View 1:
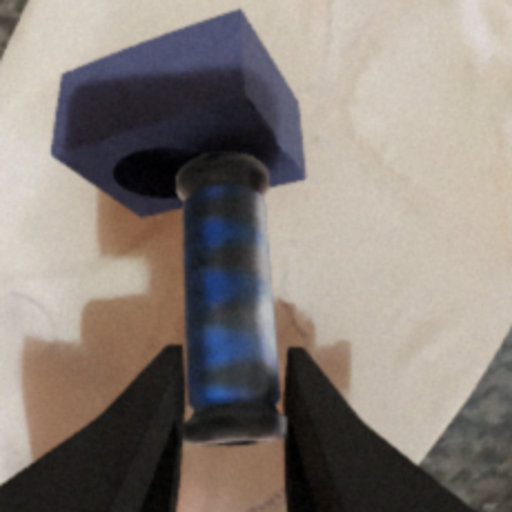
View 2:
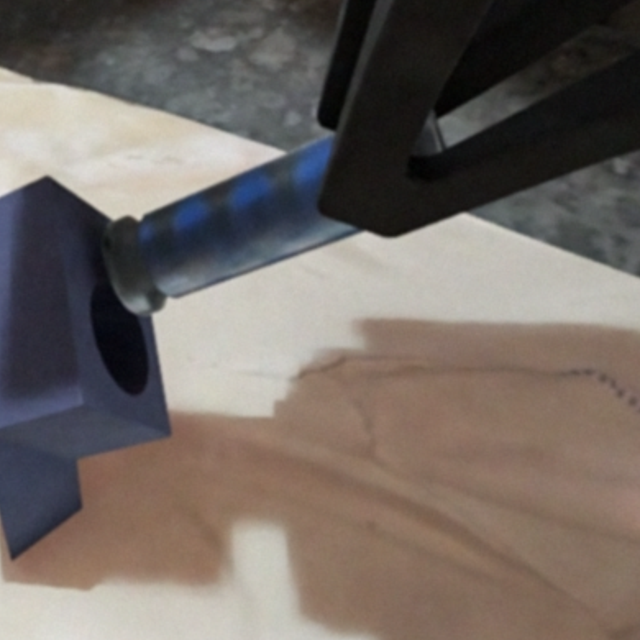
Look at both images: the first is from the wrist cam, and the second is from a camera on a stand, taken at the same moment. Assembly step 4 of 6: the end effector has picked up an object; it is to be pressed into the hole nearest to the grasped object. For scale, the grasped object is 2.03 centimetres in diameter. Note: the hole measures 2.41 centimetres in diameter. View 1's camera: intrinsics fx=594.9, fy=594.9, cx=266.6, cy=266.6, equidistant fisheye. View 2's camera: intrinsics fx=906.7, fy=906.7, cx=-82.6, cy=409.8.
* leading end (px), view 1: (222, 173)
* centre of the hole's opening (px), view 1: (164, 174)
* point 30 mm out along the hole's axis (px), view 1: (163, 299)
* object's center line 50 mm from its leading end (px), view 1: (234, 400)
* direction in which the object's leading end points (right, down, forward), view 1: [-0.07, -0.93, 0.35]
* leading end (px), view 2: (125, 270)
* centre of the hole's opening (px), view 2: (120, 337)
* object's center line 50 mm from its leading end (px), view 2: (388, 167)
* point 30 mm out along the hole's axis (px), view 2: (270, 289)
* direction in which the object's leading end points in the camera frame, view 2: [-0.76, 0.26, 0.59]
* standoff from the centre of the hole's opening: 0.0028 m
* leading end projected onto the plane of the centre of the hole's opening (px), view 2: (113, 274)
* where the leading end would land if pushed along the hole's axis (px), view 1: (222, 162)

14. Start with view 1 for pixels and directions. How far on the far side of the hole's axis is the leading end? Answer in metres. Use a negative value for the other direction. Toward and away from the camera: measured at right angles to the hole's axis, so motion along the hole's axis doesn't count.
-0.0054

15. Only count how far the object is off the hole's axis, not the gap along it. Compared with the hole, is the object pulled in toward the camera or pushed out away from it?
Pulled in

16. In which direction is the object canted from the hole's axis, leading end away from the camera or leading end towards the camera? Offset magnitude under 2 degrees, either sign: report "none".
none

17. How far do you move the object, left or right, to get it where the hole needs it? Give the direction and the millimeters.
13.1 mm left

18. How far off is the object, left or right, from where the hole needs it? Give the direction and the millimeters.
13.1 mm right

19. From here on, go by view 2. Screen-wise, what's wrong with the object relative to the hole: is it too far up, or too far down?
It's too far up on the screen.

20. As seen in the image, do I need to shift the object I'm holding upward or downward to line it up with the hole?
downward
